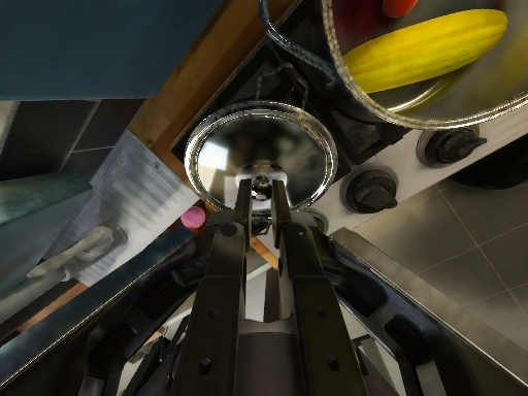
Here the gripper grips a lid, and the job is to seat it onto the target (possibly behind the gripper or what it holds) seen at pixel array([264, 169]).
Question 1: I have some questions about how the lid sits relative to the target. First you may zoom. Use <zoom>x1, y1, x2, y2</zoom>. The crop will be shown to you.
<zoom>110, 0, 380, 270</zoom>
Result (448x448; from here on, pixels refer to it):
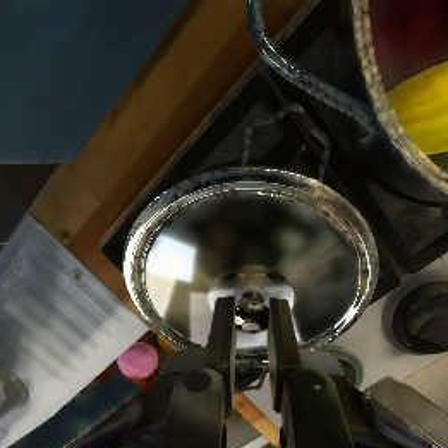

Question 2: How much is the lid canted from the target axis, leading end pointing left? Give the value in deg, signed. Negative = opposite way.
+5

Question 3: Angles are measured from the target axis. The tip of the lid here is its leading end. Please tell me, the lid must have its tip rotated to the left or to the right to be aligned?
To the right.

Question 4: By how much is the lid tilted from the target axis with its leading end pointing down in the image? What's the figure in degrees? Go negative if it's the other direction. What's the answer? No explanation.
-26

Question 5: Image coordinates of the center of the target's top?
[256, 280]

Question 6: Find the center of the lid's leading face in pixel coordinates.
[250, 293]

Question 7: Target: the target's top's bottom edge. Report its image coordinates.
[256, 367]

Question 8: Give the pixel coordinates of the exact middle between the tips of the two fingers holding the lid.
[251, 322]

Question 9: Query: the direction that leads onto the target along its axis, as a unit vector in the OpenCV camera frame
[0.09, -0.40, 0.91]

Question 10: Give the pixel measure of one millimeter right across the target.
2.0

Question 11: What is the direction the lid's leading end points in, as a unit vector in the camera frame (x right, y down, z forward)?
[-0.01, -0.77, 0.64]

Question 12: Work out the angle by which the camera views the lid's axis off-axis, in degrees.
43 deg

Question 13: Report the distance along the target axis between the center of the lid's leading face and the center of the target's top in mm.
Hard to tell from nearly end-on: probably 16 to 31 mm. A look from the side would help.

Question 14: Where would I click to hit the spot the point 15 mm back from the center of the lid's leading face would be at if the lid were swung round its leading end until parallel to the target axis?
[246, 305]

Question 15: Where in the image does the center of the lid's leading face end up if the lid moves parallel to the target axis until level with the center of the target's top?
[255, 279]
